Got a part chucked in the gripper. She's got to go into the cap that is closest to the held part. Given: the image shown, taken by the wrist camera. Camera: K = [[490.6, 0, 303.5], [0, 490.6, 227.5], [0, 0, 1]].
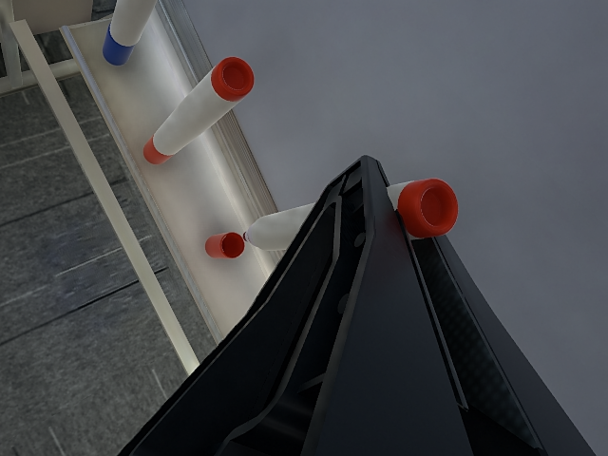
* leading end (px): [245, 236]
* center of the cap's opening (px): [232, 245]
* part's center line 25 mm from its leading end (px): [273, 232]
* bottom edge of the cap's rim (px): [233, 256]
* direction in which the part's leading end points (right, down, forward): [-0.45, 0.07, 0.89]
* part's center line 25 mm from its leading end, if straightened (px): [273, 233]
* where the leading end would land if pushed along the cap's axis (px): [218, 239]
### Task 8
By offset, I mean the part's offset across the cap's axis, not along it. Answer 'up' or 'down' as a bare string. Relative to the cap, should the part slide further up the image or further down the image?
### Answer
down
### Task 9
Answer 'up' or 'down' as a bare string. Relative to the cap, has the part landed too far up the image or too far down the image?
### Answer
up
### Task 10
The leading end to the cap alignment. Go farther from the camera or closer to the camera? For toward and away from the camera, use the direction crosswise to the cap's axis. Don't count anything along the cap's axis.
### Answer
farther
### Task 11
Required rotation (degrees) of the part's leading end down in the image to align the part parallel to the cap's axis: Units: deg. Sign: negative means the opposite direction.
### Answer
-1
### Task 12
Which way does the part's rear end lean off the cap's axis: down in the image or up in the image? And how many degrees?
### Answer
1° up
